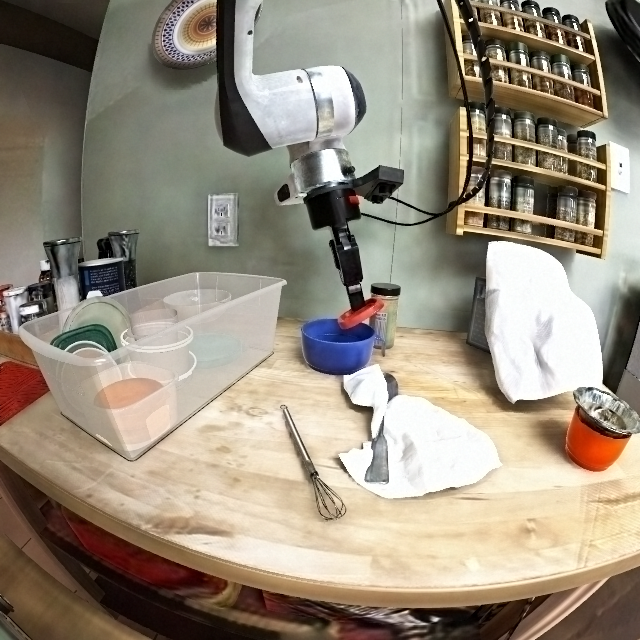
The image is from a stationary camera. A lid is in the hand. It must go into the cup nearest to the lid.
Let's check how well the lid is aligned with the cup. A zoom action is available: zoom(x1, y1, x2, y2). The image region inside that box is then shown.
zoom(240, 210, 460, 430)
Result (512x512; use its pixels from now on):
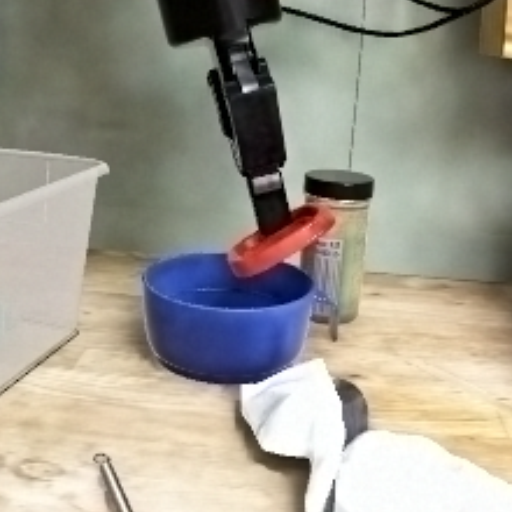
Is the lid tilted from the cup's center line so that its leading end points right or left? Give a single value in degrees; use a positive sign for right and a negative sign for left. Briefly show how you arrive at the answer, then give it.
Leading end at (281, 246)
10 mm back along its center line: (272, 231)
If it were straight, that would be at (282, 230)
The difference has a component of 9.1 px left
At about 1.67 px/mm, that's 9.1 / 1.67 = 5.4 mm
Its tail end leans asin(5.4 / 10) = 33° that way, so its leading end points right
Answer: +33
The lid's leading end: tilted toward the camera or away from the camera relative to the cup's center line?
toward
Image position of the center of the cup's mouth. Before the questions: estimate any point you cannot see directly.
(228, 277)
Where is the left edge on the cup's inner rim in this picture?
(146, 272)
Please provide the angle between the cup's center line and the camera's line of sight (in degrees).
71
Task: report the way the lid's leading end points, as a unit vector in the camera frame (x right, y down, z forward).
[0.51, 0.84, 0.16]
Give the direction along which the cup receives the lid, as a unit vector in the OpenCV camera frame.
[-0.03, 0.95, 0.30]
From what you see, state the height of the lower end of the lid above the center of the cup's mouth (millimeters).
24.4
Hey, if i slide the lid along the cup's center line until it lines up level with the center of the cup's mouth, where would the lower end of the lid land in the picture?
(278, 284)
